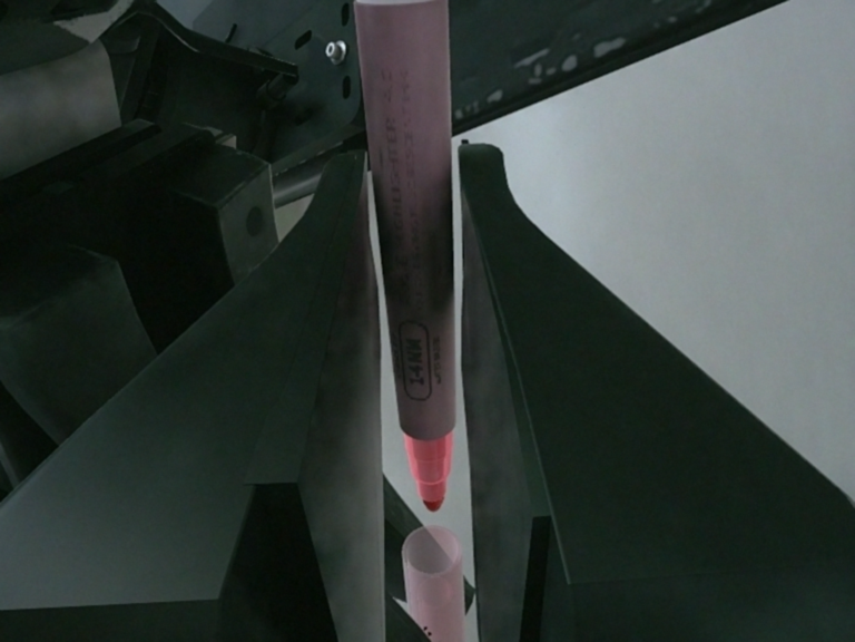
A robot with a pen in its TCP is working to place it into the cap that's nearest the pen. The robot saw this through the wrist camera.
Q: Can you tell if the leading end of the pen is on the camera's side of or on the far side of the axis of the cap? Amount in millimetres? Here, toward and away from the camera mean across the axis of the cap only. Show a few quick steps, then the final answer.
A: Leading end at x=432, y=510, cap at x=432, y=550
Gap along the axis ≈ 2.9 mm
Pushed straight in, it lands at x=433, y=518
Its miss has a component of 31.1 px away from the camera
Scale that way ≈ 3.98 px/mm
Offset = 31.1 / 3.98 = 7.8 mm
Final answer: far side, 7.8 mm
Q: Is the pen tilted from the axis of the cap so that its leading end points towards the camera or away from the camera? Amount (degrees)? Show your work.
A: If it were straight, the pen would be seen about 38° from end-on
It's seen about 39° from end-on
Its back end leans 39 - 38 = 1° away from the camera, so its leading end points towards the camera
Final answer: towards, 1°
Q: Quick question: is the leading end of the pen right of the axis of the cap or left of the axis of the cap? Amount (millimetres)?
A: right, 0.7 mm
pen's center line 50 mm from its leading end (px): x=420, y=321
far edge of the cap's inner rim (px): x=430, y=528
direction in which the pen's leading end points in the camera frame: [0.05, 0.83, 0.56]
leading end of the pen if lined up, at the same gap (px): x=431, y=541
